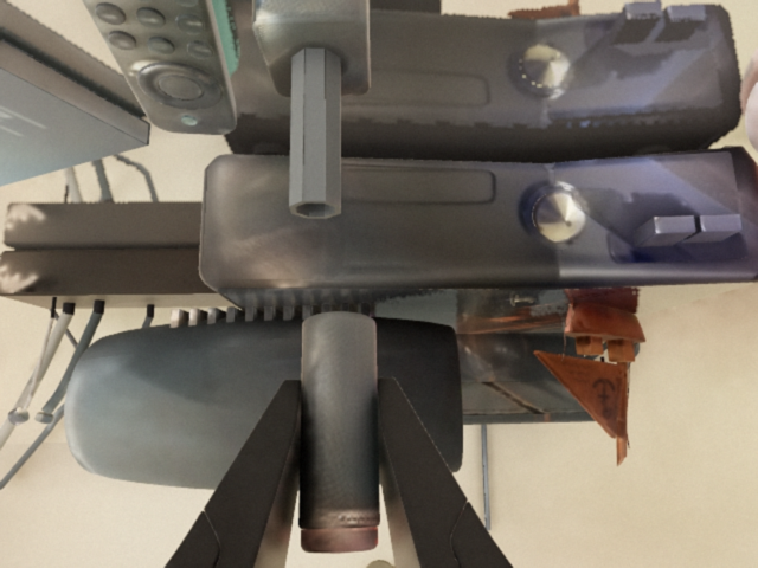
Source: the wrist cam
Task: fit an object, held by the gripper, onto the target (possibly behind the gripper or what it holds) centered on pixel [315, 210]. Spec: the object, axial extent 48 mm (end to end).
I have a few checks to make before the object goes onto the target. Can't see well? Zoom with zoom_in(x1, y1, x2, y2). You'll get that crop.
zoom_in(140, 128, 580, 568)
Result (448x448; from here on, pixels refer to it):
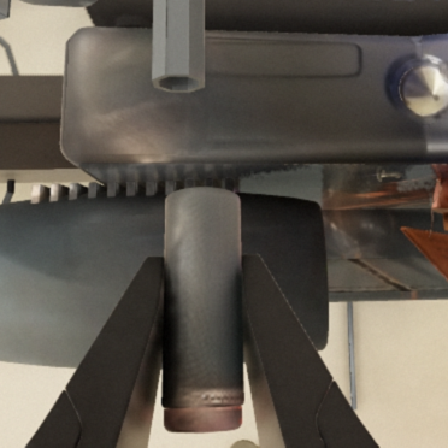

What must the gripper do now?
Tilt the object's tail end 13° away from the camera, pivoting on its leading end. Move the object 5.7 mm left and 2.5 mm towards the camera. Then push it straight on.
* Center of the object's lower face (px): x=202, y=200
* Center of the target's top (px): x=178, y=83
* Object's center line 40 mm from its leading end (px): x=203, y=389
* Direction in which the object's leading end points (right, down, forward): [-0.03, -0.91, 0.42]
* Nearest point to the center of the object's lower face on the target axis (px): x=177, y=199
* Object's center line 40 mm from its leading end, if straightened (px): x=203, y=385
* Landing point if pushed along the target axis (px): x=202, y=87
